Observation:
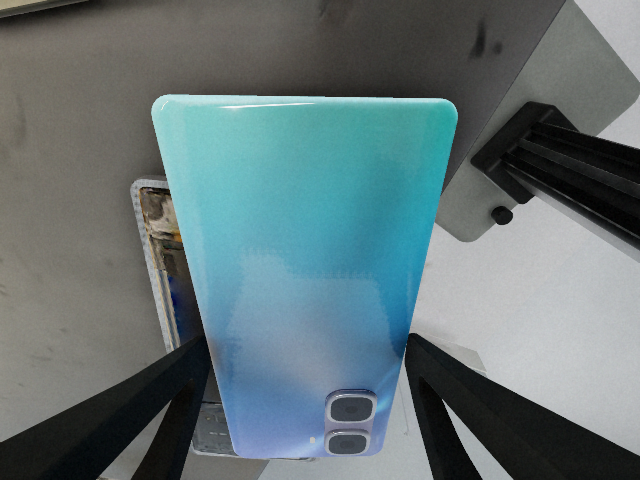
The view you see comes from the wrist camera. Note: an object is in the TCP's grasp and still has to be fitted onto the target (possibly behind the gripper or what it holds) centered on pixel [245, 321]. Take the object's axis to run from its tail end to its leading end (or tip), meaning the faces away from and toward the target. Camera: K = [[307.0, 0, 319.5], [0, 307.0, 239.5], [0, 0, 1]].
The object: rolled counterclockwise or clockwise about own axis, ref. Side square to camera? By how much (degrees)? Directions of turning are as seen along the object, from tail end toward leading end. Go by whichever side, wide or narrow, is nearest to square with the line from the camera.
Counterclockwise, 1°
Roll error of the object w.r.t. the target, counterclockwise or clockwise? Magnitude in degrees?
Counterclockwise, 5°
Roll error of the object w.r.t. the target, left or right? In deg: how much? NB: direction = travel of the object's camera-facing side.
Left, 5°
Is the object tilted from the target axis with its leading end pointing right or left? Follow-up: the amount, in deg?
Left, 3°
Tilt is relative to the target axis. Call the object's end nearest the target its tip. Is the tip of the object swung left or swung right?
It's swung left.
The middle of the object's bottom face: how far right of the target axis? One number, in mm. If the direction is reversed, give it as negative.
24.3
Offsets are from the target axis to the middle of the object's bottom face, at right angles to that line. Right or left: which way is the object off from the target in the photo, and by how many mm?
Right, 24.3 mm
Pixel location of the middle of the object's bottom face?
(308, 340)
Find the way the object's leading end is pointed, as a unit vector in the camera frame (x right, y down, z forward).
[-0.02, -0.51, 0.86]
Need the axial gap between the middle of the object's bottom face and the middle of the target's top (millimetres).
7.4 mm
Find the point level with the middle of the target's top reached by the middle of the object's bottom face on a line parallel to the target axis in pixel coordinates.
(309, 325)
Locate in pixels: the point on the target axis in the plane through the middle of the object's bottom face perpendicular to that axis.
(240, 336)
